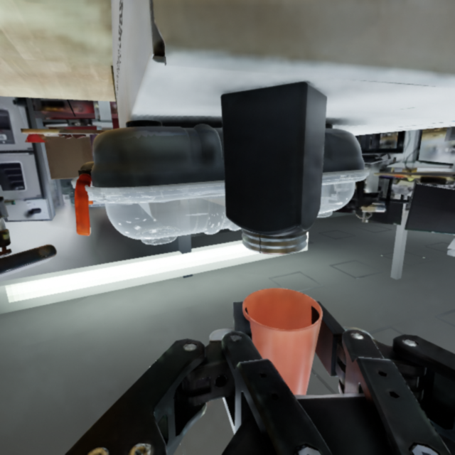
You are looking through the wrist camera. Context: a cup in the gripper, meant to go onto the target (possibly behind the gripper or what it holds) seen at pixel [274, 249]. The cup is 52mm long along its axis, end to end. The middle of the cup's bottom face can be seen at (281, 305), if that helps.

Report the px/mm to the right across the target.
2.1
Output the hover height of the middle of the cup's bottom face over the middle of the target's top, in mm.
31.2 mm
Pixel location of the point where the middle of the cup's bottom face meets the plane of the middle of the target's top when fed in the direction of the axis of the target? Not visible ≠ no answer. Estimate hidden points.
(283, 248)
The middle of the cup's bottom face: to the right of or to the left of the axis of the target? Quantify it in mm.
Right, 4.1 mm
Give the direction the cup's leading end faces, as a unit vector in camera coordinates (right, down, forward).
[-0.01, -0.97, -0.25]
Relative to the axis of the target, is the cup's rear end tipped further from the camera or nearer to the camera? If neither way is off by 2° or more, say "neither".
neither
